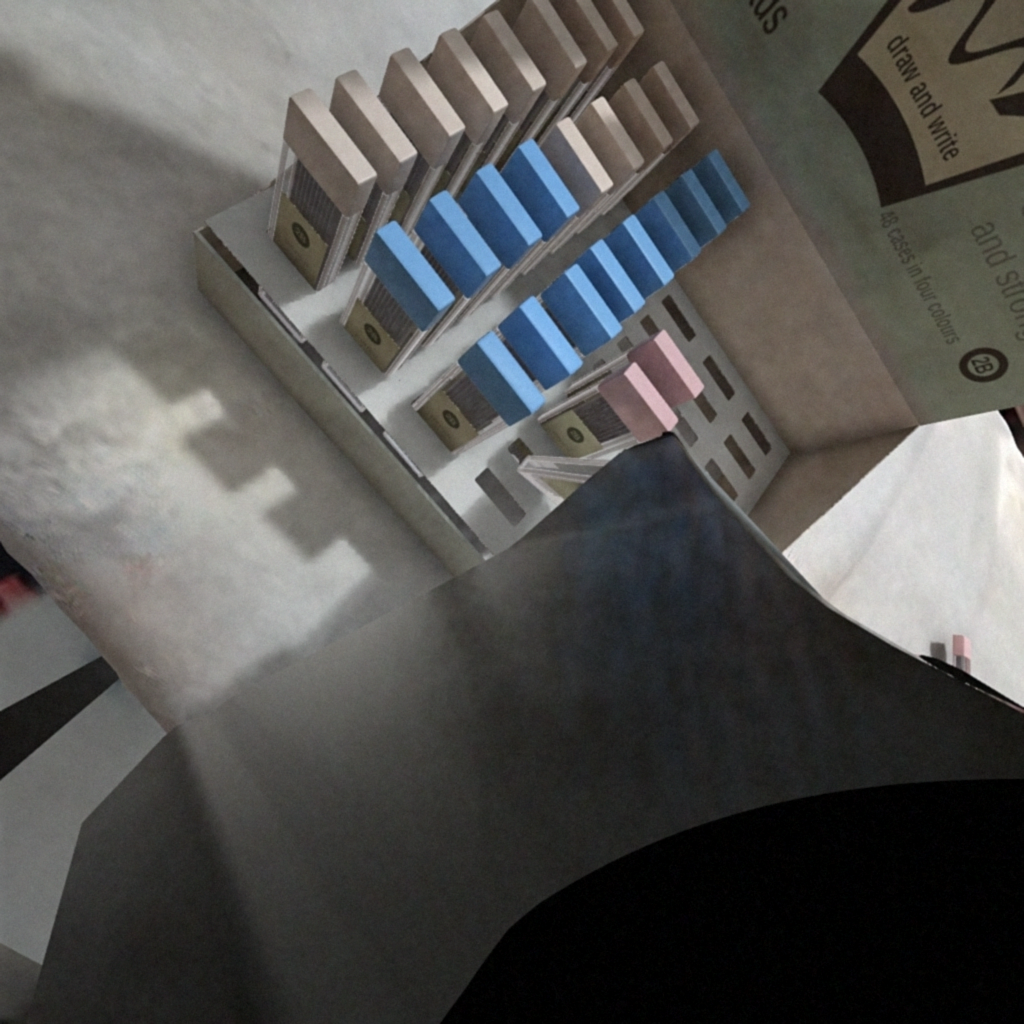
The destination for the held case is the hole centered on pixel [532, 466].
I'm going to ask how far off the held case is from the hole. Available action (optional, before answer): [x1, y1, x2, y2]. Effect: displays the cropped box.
[480, 410, 630, 560]
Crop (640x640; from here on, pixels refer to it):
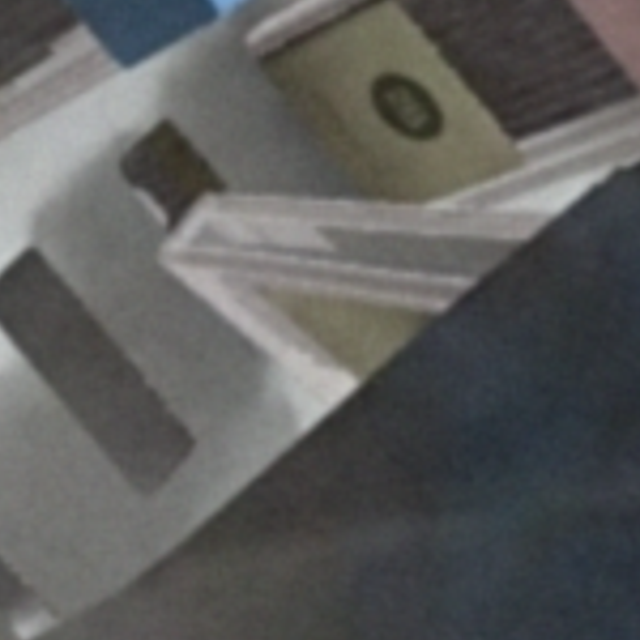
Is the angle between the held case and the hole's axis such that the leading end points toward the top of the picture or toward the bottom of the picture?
Up
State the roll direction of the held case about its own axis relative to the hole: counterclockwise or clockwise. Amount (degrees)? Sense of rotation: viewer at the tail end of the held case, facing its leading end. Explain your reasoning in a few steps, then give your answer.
Across its leading end, its midline runs from (251, 344) to (302, 278)
Matched to the hole, that would run from (245, 339) to (308, 284)
So it's rolled about 11° counterclockwise
Answer: Counterclockwise, 11 degrees
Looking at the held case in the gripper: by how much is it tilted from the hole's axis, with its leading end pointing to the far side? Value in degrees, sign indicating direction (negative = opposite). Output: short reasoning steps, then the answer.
Leading end at (276, 311)
20 mm back along its center line: (402, 333)
If it were straight, that would be at (455, 253)
The difference has a component of 67.7 px to the near side
At about 14.23 px/mm, that's 67.7 / 14.23 = 4.8 mm
Its tail end leans asin(4.8 / 20) = 14° that way, so its leading end points to the far side
Answer: +14
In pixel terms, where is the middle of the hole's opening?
(222, 239)
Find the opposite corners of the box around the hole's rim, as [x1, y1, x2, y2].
[119, 119, 319, 358]
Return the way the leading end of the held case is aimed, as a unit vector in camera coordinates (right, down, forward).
[-0.30, -0.11, 0.95]
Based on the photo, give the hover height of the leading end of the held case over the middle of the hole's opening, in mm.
6.1 mm
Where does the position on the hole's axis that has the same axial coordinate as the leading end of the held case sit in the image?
(268, 221)
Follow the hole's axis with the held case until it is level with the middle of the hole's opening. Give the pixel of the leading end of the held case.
(230, 326)
